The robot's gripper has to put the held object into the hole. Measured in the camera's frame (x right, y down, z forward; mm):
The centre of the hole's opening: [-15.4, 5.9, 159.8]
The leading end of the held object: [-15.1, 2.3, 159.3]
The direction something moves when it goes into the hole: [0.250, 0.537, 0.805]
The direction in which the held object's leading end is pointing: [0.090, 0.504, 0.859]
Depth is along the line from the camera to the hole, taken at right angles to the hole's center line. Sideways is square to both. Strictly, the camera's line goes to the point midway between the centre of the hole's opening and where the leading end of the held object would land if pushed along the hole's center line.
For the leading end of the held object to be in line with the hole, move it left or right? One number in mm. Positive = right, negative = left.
-2
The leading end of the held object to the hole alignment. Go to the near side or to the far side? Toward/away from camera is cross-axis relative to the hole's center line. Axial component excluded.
near side
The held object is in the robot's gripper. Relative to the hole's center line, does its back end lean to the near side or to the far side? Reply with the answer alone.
near side
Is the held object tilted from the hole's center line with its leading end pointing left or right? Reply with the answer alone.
left
